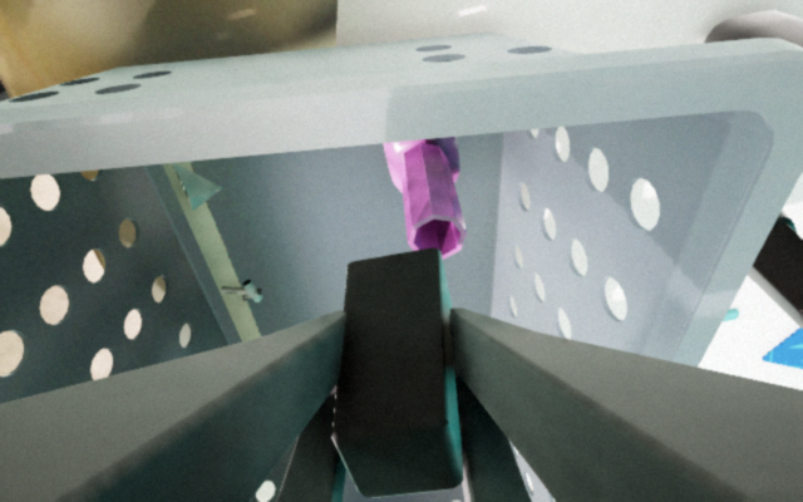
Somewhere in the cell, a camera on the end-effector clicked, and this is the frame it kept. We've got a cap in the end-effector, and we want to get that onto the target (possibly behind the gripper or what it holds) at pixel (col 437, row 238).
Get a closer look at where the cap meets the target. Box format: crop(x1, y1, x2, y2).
crop(200, 92, 610, 502)
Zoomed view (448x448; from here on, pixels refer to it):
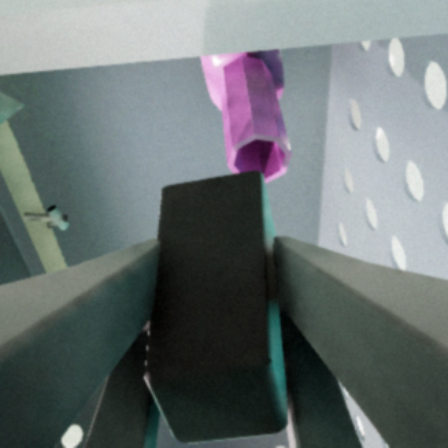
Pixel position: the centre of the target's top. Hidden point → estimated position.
(259, 160)
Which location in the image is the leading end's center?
(221, 218)
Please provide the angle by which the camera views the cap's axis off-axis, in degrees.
39
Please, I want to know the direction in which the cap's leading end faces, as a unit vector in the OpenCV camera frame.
[0.01, -0.55, 0.83]
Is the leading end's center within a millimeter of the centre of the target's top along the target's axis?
no
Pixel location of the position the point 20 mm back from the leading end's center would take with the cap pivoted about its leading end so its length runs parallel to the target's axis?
(227, 303)
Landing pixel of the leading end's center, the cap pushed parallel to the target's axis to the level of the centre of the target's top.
(216, 150)
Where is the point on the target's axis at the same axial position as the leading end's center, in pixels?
(271, 228)
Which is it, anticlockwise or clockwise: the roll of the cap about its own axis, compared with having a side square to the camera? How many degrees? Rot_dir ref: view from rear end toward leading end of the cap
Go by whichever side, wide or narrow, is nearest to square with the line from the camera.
13° anticlockwise
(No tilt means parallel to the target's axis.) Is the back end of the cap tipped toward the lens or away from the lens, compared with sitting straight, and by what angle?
Toward the lens, 6°
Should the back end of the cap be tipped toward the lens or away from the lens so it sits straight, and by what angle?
Away from the lens, 6°
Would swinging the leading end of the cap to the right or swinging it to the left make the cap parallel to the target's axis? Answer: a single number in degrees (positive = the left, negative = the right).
3
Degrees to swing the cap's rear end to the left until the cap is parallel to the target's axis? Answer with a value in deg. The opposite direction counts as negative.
-3
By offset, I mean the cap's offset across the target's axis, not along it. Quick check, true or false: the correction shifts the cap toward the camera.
False
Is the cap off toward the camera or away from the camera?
toward the camera
